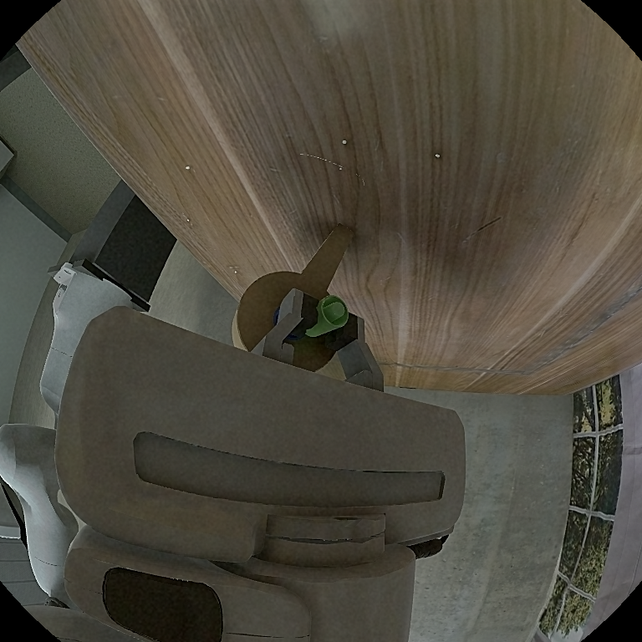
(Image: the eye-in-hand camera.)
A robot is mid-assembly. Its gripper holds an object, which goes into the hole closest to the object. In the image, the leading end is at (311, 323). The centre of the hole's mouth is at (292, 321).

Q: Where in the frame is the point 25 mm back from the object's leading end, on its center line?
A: (336, 310)
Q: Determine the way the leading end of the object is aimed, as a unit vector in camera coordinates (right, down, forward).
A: [-0.54, 0.29, 0.79]
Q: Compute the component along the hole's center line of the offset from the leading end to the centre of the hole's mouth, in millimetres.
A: 6.3 mm
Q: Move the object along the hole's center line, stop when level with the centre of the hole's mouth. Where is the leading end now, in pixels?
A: (307, 326)
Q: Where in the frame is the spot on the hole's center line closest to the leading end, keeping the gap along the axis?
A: (295, 317)
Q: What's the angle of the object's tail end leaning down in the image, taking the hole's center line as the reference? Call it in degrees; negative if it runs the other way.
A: -2
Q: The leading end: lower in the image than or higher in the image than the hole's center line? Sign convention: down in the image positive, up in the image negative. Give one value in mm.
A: +2.4
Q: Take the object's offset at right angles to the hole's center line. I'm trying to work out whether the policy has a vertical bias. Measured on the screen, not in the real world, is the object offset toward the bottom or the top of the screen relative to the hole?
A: Bottom
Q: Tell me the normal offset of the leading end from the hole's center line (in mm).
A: 9.8 mm
